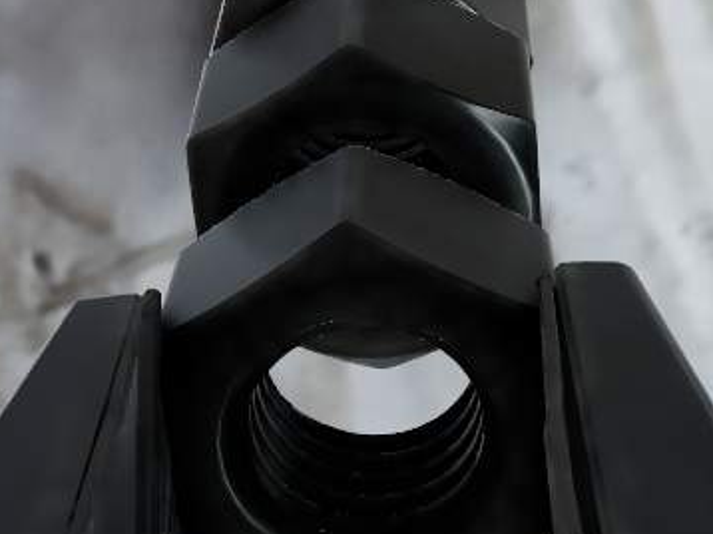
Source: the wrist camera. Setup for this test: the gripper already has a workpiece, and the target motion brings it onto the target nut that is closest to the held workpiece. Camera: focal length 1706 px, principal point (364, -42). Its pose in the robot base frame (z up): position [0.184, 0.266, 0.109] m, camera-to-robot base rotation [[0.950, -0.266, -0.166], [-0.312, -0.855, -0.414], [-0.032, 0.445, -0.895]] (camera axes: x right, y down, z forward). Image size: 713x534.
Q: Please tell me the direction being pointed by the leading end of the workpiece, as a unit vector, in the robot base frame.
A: [-0.06, -0.16, -0.99]

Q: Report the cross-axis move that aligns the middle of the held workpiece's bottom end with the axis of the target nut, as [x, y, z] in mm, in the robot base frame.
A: [0.5, 2.8, 0.0]

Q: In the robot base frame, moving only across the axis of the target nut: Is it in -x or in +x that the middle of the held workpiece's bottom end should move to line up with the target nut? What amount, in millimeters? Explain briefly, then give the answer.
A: Move right ≈ -0.5 mm, along [0.94, -0.35, 0.00]
Move away from the camera ≈ -2.8 mm, along [-0.35, -0.94, 0.00]
x: -0.5 × 0.94 + -2.8 × -0.35 = 0.5 mm
Answer: +x, 0.5 mm

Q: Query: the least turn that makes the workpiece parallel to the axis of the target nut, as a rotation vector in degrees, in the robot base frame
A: [9, -3, 0]

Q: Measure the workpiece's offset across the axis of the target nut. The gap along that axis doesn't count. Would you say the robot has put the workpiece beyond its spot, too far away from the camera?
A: Yes

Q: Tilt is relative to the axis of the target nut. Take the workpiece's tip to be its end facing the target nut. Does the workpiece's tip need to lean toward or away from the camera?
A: It needs to lean toward the camera.

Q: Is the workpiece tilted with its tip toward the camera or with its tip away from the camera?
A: It's tilted 10° with its tip away from the camera.

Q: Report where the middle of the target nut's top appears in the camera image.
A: (366, 226)

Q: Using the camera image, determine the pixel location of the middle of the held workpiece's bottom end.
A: (370, 330)

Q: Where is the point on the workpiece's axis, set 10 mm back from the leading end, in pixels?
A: (365, 425)

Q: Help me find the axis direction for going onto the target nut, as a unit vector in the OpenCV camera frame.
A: [0.03, -0.45, 0.89]

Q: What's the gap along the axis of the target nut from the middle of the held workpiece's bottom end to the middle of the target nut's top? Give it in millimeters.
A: 6.3 mm

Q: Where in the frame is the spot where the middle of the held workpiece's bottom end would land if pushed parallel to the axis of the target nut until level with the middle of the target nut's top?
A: (373, 263)

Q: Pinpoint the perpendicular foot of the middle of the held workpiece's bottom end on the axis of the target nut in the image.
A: (363, 290)
